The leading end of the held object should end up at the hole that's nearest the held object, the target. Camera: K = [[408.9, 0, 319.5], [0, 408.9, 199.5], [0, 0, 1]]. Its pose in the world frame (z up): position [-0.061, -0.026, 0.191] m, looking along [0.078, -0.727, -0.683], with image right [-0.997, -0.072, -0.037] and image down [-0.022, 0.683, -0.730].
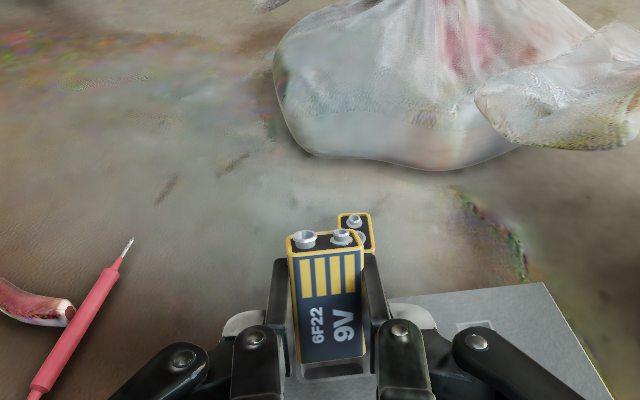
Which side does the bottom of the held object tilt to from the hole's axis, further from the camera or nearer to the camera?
Nearer
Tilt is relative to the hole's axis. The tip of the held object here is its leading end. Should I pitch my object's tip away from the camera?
Yes.
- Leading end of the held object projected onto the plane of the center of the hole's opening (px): (329, 354)
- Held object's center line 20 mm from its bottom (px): (326, 302)
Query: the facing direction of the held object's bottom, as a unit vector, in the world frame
[-0.05, 0.39, -0.92]
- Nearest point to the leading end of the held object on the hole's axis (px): (333, 345)
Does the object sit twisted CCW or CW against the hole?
It sits twisted 2° CCW.
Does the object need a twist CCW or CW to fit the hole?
It needs a 2° twist CW.
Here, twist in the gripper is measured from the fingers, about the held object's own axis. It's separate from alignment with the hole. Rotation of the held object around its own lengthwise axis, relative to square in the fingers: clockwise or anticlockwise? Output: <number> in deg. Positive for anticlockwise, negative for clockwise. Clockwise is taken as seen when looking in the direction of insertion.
7
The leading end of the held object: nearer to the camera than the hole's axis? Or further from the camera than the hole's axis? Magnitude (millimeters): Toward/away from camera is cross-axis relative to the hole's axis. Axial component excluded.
0 mm
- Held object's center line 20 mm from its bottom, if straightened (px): (328, 318)
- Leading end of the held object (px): (329, 346)
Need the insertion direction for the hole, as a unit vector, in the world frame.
[0.00, 0.00, -1.00]
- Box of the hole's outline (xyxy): [298, 330, 372, 380]
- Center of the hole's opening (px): (334, 354)
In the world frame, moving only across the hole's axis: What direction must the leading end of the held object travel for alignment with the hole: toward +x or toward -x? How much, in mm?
2 mm -x
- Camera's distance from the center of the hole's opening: 17.4 cm
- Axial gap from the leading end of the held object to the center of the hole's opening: 7 mm
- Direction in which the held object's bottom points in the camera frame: [0.05, 0.94, 0.34]
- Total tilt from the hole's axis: 23°
